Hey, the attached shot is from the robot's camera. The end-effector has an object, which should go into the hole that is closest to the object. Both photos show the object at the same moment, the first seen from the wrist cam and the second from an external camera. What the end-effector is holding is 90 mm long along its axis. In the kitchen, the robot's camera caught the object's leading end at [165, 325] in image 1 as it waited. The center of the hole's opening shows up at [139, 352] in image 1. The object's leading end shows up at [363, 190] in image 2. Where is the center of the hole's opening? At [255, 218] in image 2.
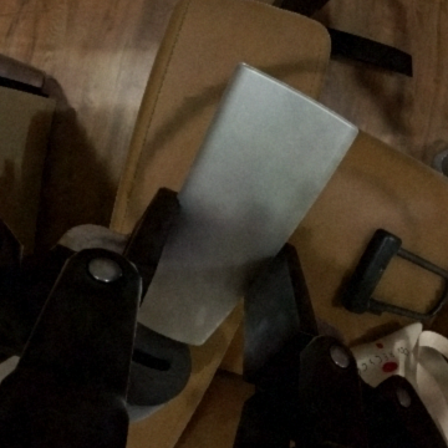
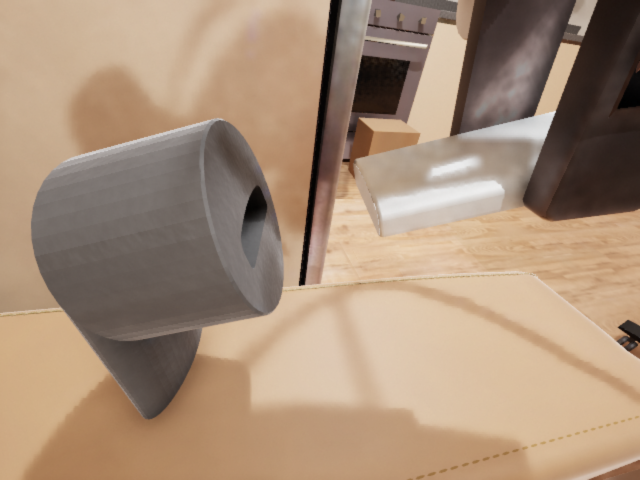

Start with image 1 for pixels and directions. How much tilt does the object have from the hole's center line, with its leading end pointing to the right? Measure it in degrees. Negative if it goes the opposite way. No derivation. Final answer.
2
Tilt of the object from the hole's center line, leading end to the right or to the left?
right
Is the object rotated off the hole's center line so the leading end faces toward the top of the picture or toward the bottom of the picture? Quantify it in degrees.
down, 1 deg
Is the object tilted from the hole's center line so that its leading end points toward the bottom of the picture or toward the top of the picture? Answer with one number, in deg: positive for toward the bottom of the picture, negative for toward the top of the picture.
1
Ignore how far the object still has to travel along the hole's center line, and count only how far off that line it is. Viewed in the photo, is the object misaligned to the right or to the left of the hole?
Right
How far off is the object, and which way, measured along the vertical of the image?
2.4 mm toward the bottom
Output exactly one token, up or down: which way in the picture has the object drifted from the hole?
down
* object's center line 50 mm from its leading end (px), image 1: [226, 228]
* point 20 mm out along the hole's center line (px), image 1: [153, 332]
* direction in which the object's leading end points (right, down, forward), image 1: [-0.35, 0.75, 0.56]
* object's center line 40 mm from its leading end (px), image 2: [520, 154]
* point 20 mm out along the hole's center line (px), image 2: [324, 202]
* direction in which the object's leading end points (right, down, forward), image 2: [-0.97, 0.22, 0.06]
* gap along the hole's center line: 30.7 mm
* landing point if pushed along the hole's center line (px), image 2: [251, 216]
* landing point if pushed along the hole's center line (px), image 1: [142, 357]
